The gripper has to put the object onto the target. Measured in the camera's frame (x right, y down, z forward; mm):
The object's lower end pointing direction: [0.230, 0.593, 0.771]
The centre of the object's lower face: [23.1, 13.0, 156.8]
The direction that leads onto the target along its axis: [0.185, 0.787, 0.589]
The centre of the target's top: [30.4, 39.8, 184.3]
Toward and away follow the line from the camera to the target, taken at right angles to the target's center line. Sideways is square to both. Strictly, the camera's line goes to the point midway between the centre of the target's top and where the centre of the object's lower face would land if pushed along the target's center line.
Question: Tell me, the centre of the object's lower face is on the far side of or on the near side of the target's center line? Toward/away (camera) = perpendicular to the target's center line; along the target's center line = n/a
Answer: Near side

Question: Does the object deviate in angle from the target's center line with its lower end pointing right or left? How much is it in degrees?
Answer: Right, 3 degrees

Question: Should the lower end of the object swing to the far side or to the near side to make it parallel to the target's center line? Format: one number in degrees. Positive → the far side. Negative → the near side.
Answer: -15
